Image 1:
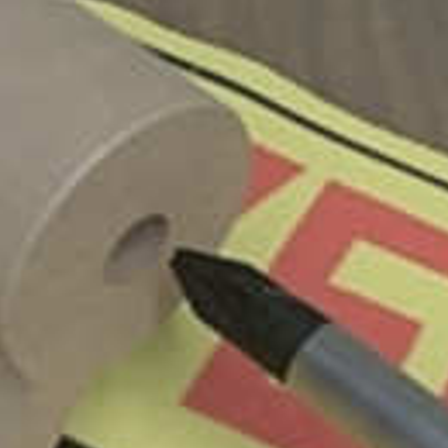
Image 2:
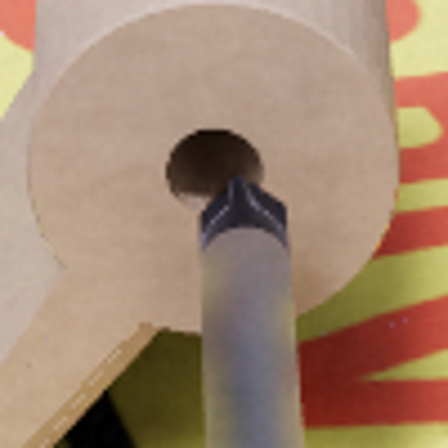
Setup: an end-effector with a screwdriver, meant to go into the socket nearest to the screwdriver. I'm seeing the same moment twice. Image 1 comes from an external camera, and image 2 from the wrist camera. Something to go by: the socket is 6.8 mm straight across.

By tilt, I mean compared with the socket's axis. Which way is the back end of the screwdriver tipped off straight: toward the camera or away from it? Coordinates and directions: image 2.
The back end is tipped toward the camera.

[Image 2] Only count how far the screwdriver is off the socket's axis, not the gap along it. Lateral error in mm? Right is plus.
2 mm

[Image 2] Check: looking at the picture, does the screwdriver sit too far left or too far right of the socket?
Too far right
